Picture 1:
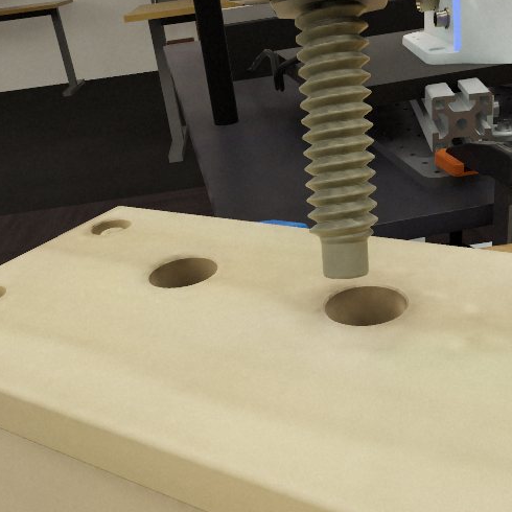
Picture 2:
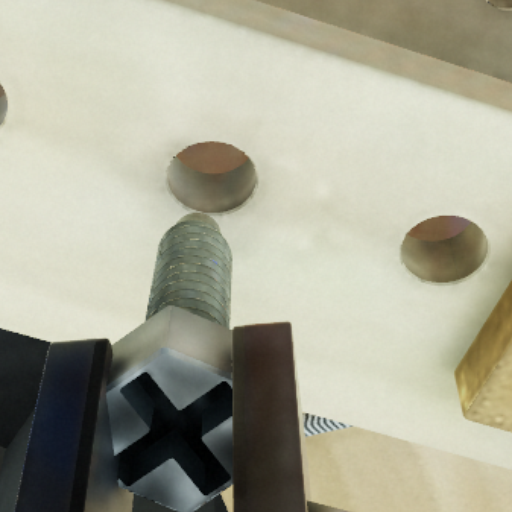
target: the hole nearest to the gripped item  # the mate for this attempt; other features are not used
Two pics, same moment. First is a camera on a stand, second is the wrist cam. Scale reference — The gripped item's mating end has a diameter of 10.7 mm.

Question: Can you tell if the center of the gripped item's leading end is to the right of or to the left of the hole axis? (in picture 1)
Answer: left
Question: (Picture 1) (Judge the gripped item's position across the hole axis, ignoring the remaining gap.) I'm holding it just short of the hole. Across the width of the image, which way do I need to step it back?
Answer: To the right.
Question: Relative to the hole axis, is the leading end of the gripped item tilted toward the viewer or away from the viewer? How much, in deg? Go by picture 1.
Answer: toward, 17 deg
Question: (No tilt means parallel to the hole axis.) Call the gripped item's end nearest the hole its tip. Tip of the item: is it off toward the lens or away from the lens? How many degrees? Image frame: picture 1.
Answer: Toward the lens, 17°
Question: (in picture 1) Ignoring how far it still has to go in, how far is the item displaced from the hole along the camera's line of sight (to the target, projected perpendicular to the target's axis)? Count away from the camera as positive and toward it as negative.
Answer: -3.9 mm
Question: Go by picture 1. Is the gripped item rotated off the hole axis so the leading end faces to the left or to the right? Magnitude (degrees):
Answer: left, 1 deg
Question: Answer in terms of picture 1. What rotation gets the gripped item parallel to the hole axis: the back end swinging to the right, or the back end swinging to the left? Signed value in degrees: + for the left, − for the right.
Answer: 1
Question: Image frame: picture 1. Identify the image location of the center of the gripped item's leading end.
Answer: (346, 275)
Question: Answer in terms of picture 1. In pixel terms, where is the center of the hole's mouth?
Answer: (365, 303)
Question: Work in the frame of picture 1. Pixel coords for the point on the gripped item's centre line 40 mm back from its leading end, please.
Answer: (330, 13)
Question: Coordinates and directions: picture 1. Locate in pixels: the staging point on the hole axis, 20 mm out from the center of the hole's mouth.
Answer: (356, 192)
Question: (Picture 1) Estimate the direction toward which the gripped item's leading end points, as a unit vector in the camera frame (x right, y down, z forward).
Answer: [0.07, 0.98, 0.17]
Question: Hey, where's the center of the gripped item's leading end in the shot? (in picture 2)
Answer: (197, 233)
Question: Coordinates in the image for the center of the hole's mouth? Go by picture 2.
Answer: (211, 179)
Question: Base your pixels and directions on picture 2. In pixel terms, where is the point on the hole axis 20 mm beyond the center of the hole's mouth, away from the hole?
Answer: (209, 270)
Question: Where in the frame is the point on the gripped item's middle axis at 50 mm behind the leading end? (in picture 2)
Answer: (176, 427)
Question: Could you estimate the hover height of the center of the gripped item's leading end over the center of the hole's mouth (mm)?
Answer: 7.6 mm
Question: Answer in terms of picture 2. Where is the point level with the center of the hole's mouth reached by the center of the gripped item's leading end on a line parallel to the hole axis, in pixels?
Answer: (198, 200)
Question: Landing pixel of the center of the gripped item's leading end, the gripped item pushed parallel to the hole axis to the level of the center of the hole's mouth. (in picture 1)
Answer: (349, 316)
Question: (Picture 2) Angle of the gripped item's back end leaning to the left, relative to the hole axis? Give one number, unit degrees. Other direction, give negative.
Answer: 2
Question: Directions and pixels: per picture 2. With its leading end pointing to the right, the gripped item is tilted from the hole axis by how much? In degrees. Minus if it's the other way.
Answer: 2
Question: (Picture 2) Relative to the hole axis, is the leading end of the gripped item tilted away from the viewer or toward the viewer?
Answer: away
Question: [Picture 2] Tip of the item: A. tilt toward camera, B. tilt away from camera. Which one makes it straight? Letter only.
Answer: A
